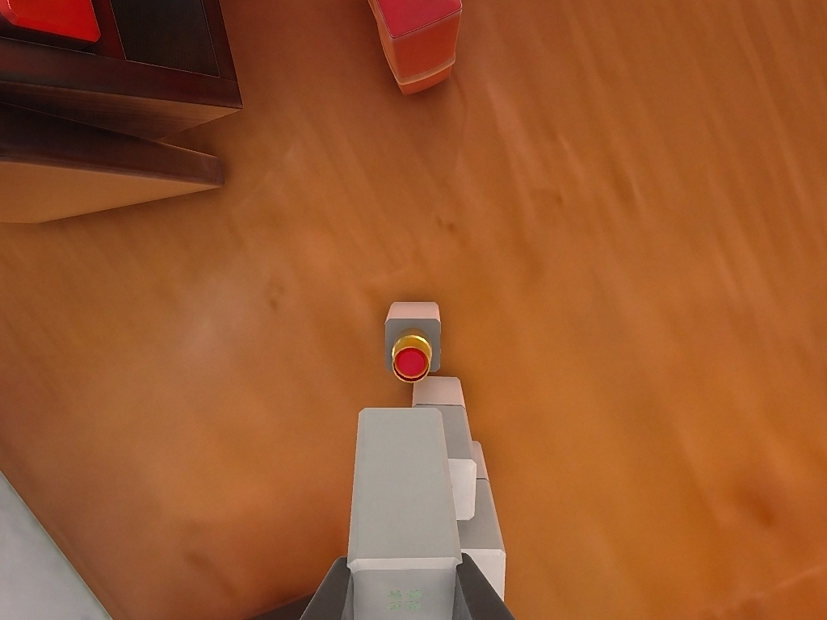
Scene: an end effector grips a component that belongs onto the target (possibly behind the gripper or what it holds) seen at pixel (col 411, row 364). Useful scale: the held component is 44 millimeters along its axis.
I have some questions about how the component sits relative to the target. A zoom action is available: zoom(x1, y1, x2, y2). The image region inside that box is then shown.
zoom(190, 230, 580, 620)
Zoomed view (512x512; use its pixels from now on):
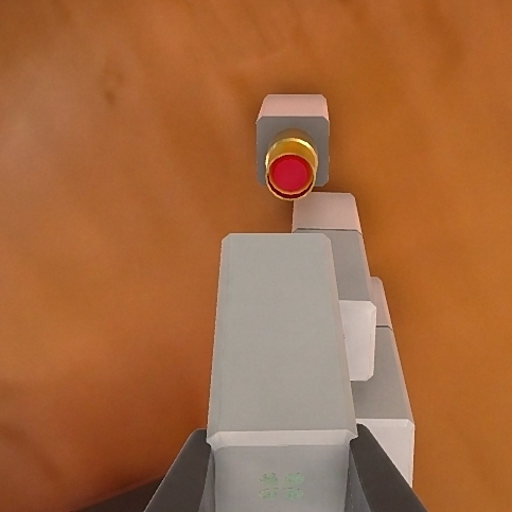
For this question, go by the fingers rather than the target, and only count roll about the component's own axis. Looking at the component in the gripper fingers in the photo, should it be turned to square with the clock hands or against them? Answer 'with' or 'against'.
against
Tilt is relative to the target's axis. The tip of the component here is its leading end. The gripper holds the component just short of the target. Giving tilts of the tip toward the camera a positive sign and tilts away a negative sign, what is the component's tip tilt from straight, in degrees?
+16°
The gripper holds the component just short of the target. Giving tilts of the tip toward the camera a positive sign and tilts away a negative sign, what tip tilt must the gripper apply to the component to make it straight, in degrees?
-16°
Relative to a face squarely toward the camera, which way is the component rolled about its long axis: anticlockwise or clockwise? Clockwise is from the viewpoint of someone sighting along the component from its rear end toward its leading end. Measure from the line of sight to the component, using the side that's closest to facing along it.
clockwise
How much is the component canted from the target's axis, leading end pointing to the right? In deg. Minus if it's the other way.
-5
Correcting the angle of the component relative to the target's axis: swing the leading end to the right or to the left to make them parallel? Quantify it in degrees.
right, 5°
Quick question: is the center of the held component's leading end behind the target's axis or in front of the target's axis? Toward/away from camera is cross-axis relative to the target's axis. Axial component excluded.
behind
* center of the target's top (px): x=290, y=176
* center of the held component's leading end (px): x=275, y=274
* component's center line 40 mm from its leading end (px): x=280, y=461
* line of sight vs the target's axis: 18°
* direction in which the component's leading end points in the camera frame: [-0.04, -0.48, 0.88]
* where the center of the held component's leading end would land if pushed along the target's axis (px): x=283, y=204
